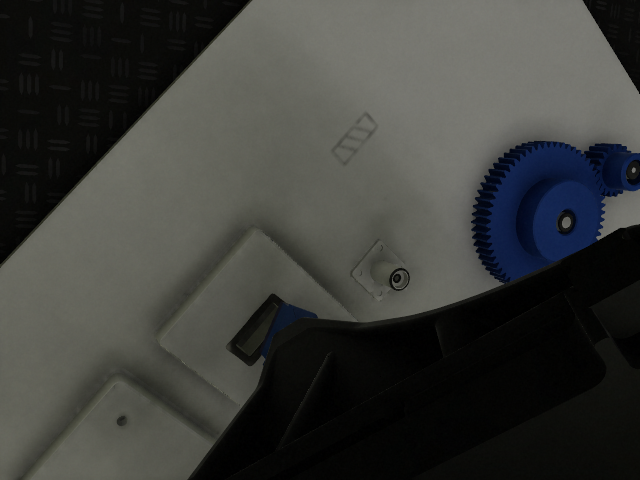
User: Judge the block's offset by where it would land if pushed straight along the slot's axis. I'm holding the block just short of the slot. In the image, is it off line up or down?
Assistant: up

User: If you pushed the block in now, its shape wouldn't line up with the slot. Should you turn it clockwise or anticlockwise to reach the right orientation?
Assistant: Turn it clockwise.

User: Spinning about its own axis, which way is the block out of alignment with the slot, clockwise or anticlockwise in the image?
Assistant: It's out anticlockwise.

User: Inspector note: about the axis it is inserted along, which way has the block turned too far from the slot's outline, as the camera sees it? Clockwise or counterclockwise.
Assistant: counterclockwise

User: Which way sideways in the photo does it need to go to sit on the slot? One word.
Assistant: left
